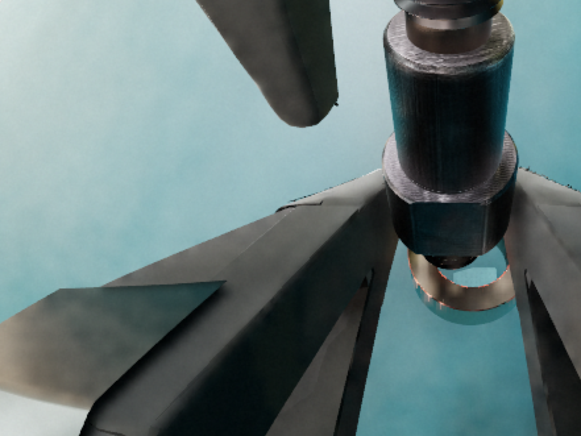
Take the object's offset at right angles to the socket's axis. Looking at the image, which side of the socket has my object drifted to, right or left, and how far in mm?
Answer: Left, 4.2 mm
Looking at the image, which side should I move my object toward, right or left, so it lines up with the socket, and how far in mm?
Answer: Right, 4.2 mm
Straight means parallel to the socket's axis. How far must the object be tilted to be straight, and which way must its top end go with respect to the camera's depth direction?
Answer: 6 degrees, top end toward the camera
